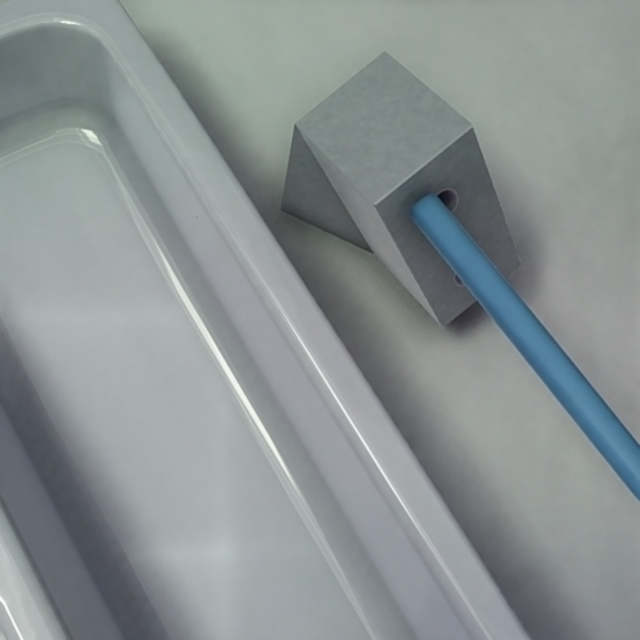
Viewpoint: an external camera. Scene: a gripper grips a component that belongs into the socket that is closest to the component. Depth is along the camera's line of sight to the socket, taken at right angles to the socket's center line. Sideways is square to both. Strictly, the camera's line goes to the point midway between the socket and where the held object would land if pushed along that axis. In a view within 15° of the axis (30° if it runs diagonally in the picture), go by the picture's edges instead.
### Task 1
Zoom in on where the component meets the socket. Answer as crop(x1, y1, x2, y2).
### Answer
crop(370, 120, 580, 330)
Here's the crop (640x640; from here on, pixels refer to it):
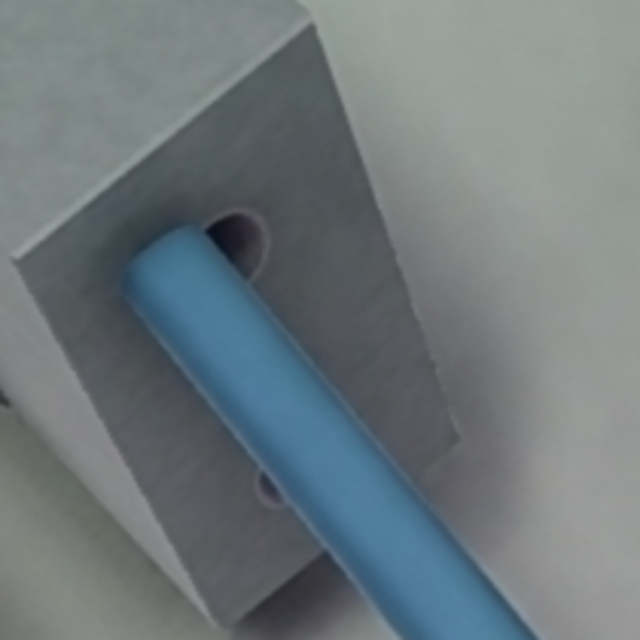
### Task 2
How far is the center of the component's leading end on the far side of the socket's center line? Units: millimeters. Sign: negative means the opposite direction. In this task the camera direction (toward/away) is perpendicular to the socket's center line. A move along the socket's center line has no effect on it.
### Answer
-8.1
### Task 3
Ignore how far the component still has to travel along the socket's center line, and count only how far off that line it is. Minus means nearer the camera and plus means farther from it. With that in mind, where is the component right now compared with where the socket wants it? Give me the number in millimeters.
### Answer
-8.1 mm
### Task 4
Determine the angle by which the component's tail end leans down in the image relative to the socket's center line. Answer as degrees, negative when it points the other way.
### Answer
6
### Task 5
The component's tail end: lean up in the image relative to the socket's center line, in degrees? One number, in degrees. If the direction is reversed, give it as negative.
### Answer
-6
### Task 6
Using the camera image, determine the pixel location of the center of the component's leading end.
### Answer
(161, 261)
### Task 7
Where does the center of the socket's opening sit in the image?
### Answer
(215, 265)
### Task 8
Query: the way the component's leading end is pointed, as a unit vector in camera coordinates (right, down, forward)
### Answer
[-0.47, -0.71, 0.52]
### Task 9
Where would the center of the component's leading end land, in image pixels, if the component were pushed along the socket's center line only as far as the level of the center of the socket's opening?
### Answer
(146, 246)
